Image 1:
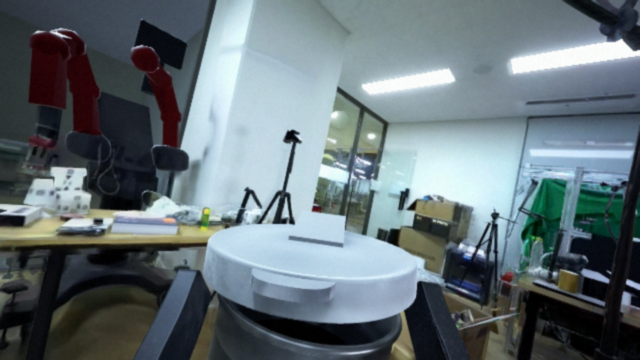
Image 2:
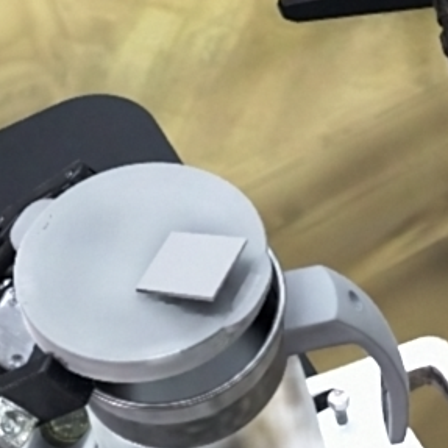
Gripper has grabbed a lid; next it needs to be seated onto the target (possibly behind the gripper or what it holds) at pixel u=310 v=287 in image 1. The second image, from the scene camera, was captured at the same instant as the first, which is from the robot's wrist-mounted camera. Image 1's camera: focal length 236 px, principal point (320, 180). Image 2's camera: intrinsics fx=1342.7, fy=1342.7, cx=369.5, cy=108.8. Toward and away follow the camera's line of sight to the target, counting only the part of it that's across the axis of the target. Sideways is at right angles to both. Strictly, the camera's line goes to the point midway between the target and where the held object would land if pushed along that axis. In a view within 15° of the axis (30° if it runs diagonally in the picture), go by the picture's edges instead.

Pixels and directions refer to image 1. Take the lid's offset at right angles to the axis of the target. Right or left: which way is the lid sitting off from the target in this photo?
left

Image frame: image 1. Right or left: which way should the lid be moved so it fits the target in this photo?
right

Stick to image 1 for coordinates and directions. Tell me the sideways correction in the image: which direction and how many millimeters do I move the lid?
Right, 1.5 mm

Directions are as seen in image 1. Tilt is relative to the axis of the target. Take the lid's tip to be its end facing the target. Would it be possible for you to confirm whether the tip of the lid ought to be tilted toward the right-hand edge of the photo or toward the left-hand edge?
It ought to be tilted toward the left-hand edge.

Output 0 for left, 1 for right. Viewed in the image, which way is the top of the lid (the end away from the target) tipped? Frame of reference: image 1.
0

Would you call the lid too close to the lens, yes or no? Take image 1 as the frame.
Yes

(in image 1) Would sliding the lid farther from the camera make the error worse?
No
